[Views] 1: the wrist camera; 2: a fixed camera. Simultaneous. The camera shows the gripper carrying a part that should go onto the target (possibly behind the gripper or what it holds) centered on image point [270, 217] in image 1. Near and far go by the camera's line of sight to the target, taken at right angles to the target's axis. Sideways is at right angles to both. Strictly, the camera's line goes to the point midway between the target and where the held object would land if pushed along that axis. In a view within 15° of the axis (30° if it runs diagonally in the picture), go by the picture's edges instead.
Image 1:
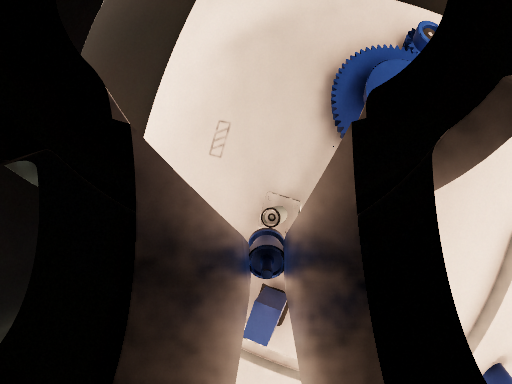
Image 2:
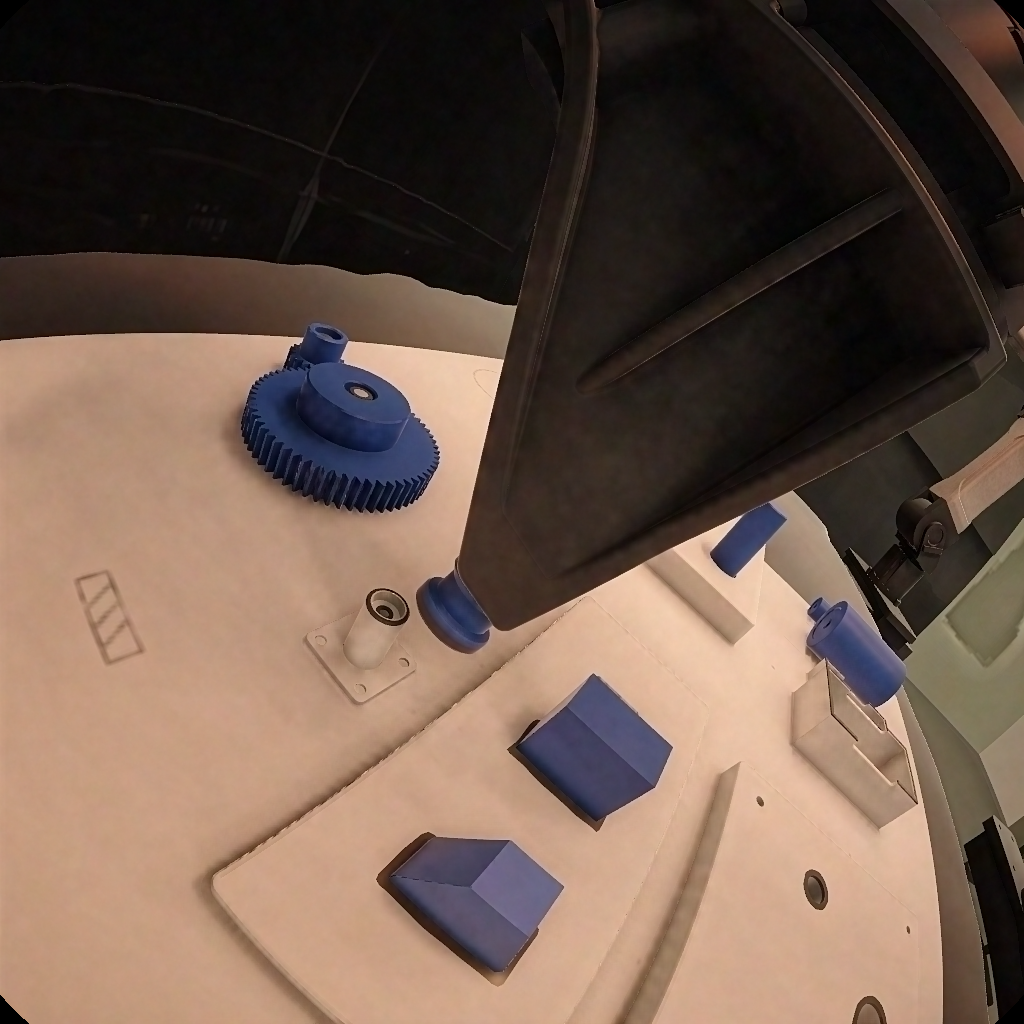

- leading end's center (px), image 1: (266, 244)
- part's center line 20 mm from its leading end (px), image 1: (266, 270)
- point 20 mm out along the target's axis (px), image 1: (254, 224)
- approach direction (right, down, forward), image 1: [0.32, 0.00, 0.95]
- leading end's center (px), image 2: (446, 620)
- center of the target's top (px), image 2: (388, 605)
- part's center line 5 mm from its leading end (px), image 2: (467, 602)
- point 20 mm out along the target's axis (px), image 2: (435, 524)
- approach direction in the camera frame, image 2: [-0.50, 0.73, 0.46]
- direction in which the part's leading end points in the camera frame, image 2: [-0.72, 0.67, 0.19]
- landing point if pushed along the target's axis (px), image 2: (434, 638)
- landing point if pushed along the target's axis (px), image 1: (270, 241)
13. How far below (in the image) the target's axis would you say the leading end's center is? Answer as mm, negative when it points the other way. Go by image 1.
8.4
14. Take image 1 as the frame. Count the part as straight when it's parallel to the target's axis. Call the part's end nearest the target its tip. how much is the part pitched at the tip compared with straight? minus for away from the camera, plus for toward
-8°
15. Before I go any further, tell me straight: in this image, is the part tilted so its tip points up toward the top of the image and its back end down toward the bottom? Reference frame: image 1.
Yes
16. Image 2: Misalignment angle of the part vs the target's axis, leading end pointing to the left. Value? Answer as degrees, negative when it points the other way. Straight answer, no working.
13
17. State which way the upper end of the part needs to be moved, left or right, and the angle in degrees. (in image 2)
Left, 13 degrees
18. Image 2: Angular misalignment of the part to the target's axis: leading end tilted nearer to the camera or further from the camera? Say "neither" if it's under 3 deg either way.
nearer
